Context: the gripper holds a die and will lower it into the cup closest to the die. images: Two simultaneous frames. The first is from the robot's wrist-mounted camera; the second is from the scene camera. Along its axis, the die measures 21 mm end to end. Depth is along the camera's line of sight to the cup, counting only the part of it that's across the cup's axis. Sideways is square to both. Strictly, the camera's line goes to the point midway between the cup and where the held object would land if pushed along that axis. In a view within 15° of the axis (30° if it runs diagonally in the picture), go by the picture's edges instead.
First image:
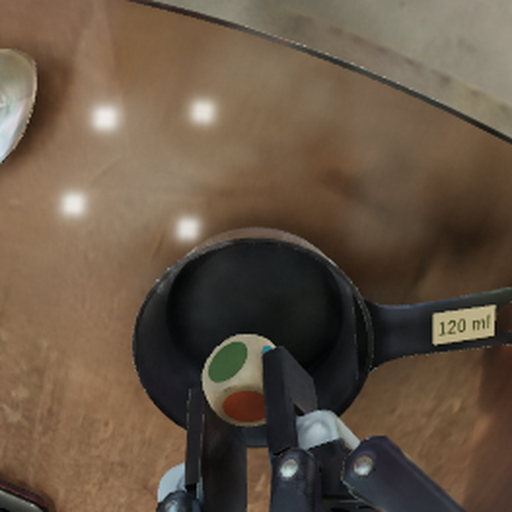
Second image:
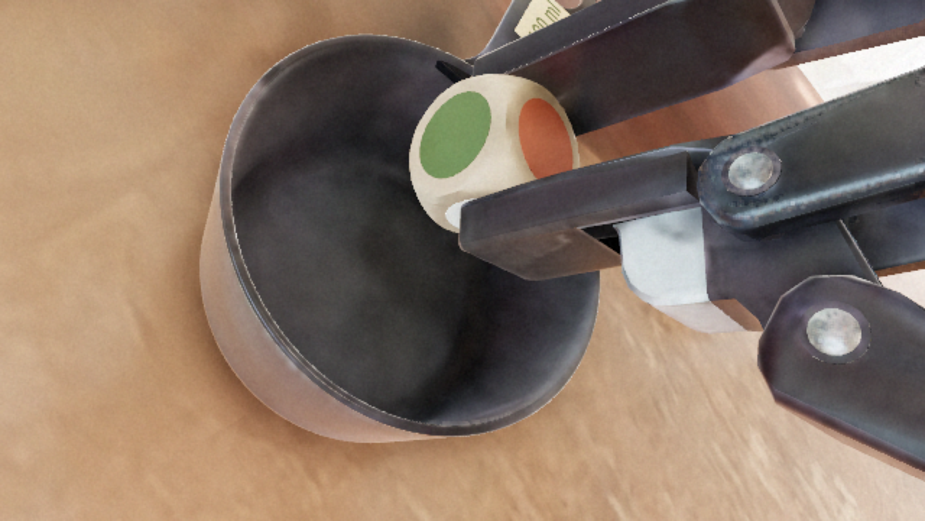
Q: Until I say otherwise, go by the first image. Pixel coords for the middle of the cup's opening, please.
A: (252, 353)
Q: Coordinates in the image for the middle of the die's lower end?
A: (247, 356)
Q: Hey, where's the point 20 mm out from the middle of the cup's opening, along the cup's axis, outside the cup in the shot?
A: (250, 382)
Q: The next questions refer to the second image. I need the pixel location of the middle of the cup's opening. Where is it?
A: (439, 213)
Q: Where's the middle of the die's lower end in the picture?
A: (449, 176)
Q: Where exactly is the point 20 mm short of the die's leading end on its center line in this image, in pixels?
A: (540, 146)
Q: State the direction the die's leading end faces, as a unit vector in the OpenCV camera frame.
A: [-0.74, 0.16, 0.65]
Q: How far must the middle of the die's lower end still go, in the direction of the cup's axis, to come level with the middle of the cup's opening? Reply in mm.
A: 10 mm
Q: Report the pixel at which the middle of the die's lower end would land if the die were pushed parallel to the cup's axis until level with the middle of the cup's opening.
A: (420, 202)
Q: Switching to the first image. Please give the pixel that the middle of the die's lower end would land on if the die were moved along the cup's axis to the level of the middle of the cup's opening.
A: (248, 342)
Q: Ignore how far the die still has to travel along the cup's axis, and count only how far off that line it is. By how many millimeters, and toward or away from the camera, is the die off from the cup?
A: 4 mm toward the camera.
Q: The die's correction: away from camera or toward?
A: Away from the camera.
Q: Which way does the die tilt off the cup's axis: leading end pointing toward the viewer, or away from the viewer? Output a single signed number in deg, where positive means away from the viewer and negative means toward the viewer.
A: -18
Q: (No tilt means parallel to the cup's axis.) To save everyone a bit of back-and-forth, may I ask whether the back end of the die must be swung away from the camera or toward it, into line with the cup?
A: Toward
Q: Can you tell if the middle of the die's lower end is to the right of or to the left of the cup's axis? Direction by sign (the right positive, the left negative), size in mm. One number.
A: -2
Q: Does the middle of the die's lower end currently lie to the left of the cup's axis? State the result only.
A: Yes
